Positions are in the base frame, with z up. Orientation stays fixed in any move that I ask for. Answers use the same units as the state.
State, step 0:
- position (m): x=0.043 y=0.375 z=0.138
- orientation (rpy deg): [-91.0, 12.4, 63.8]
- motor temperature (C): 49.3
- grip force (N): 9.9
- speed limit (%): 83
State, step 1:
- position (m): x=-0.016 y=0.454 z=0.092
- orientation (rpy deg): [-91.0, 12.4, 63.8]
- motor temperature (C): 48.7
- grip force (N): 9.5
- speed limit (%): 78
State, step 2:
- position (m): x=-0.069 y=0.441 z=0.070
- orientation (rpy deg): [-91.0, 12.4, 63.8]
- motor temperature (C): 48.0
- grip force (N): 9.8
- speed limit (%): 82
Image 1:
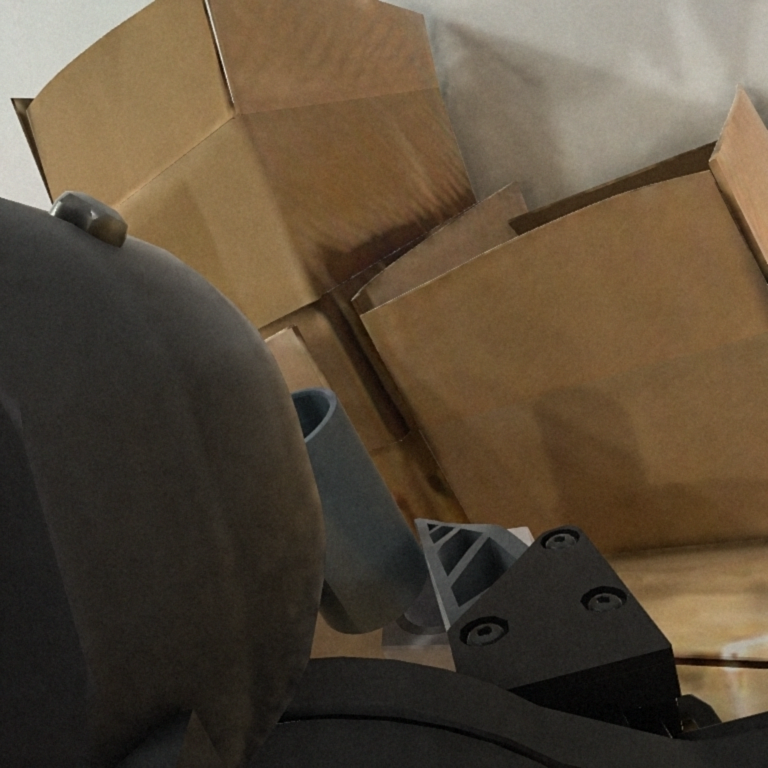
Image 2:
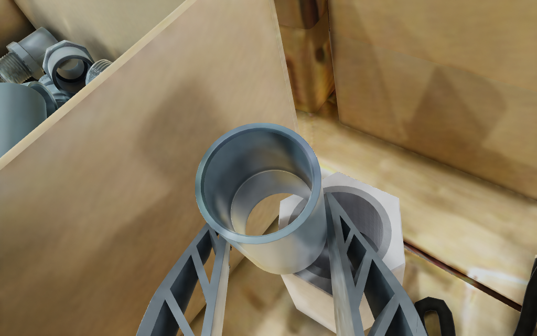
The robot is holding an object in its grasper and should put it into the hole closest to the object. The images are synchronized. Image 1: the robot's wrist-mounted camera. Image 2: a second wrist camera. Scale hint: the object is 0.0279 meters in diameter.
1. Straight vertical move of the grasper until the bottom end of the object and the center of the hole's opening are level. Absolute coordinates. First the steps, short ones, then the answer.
Now at x=-0.069 y=0.441 z=0.070
Move by x=0.000 y=0.000 z=-0.012
x: -0.069 + 0.000 = -0.069
y: 0.441 + 0.000 = 0.441
z: 0.070 - 0.012 = 0.058
Answer: x=-0.069 y=0.441 z=0.058

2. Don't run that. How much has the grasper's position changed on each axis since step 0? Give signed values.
x=-0.112 y=0.066 z=-0.068
